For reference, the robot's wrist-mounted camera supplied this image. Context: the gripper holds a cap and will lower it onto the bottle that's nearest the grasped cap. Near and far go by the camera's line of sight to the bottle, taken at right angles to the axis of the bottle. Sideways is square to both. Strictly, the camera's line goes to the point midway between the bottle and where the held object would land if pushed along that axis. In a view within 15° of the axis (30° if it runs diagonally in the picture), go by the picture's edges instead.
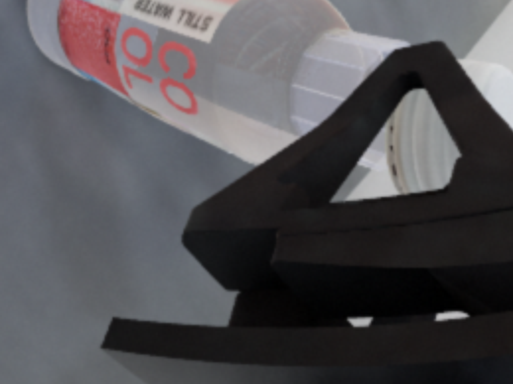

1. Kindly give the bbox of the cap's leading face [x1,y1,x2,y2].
[384, 68, 450, 206]
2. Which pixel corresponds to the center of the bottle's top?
(393, 106)
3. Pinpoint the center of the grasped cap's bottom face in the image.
(420, 137)
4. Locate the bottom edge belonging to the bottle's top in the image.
(376, 170)
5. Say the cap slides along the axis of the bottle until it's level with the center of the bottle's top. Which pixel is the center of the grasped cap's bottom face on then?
(403, 132)
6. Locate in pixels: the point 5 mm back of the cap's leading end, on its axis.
(437, 137)
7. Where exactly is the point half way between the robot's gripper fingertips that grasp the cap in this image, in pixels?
(449, 106)
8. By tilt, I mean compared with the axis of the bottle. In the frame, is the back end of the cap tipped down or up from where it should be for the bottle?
up
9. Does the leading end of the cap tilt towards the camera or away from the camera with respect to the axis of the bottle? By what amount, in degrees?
Towards, 5 degrees
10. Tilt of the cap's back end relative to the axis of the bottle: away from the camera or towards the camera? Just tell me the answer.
Away
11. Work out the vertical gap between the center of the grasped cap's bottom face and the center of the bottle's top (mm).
6 mm
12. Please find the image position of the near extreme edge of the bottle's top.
(352, 94)
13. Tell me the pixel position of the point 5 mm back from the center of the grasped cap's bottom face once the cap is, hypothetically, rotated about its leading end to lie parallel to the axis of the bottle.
(436, 141)
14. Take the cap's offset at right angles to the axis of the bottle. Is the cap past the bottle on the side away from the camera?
Yes
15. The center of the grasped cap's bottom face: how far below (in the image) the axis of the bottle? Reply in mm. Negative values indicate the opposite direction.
6
